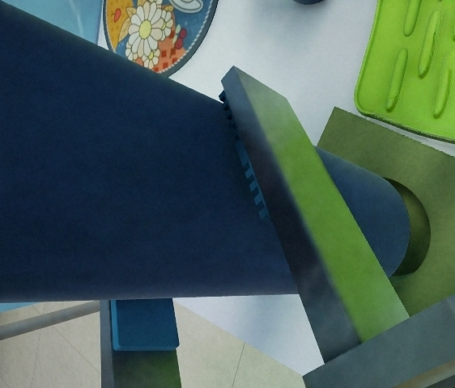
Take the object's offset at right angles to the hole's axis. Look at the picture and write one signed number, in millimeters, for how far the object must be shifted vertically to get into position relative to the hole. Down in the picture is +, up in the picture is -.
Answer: +3.5 mm

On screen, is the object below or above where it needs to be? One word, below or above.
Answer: above

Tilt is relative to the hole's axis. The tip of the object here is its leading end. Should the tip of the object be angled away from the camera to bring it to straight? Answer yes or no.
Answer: yes

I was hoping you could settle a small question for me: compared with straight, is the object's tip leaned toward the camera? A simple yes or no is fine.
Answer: Yes

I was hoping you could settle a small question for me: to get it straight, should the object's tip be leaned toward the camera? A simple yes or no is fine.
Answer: No

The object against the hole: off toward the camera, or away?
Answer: toward the camera

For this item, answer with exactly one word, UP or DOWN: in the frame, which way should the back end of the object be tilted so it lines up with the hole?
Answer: DOWN

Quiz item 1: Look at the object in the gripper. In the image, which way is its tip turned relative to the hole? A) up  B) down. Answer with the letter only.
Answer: B

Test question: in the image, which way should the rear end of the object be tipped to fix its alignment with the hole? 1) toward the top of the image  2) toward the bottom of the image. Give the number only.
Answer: 2
